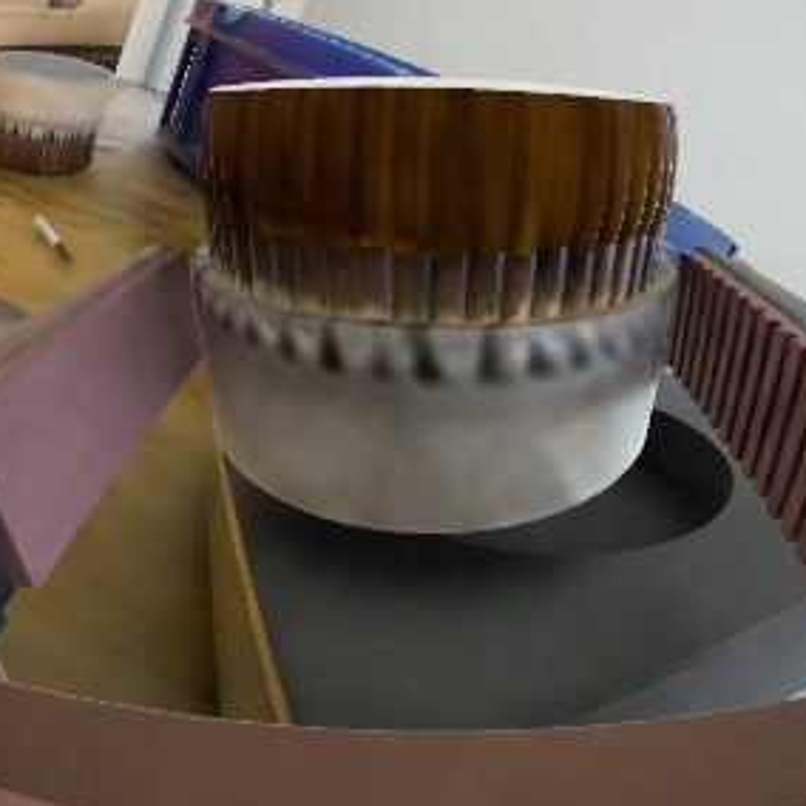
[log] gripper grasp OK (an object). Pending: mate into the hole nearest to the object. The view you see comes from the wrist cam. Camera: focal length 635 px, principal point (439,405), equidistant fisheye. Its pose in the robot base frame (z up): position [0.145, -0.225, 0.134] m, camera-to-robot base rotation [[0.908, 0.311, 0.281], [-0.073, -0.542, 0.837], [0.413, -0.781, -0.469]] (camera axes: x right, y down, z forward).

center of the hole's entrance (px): (538,444)
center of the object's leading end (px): (430,391)
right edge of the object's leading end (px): (642,407)
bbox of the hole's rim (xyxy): [337, 380, 733, 554]
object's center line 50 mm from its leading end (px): (438,120)
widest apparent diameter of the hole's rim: 397 px
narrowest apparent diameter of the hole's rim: 170 px
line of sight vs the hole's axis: 66°
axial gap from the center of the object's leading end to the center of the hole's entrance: 14.4 mm
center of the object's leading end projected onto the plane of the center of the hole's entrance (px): (428,459)
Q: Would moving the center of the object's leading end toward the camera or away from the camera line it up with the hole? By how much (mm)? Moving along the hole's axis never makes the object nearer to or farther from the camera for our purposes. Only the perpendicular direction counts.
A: away, 11.5 mm
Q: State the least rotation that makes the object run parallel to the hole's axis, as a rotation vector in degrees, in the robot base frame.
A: [-9, 1, -4]
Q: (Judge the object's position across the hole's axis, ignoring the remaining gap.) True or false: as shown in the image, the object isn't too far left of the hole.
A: False
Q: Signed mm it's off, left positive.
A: 22.4 mm
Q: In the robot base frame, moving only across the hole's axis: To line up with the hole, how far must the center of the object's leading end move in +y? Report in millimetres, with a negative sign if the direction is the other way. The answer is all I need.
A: 7.2
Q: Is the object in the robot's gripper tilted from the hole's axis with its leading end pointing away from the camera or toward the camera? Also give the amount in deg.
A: away, 10°
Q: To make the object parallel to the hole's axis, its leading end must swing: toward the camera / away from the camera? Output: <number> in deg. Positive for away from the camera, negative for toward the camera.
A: -10
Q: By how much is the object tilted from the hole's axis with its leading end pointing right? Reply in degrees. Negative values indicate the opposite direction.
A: -1
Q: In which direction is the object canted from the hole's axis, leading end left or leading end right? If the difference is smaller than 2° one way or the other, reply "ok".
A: ok
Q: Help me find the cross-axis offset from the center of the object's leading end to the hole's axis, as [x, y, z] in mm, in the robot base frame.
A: [22.9, 7.2, 7.4]
